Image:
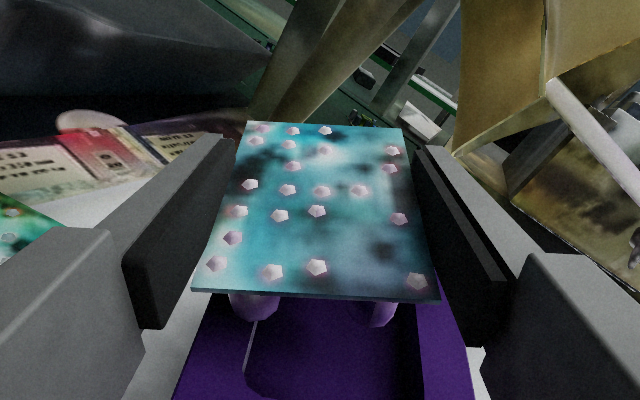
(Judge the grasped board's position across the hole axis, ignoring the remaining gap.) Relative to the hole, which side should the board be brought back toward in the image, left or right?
Right

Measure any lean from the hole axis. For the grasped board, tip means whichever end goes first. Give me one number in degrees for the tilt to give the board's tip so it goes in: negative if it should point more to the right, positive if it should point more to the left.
+8°

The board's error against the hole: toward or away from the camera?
Away

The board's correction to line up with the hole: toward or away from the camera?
Toward

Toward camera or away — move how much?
11 mm toward the camera.

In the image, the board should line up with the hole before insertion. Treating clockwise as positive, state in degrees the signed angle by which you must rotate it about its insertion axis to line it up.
+4°

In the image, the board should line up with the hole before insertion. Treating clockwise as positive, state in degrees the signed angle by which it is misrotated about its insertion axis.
-4°

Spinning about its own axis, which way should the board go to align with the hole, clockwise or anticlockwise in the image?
It should go clockwise.
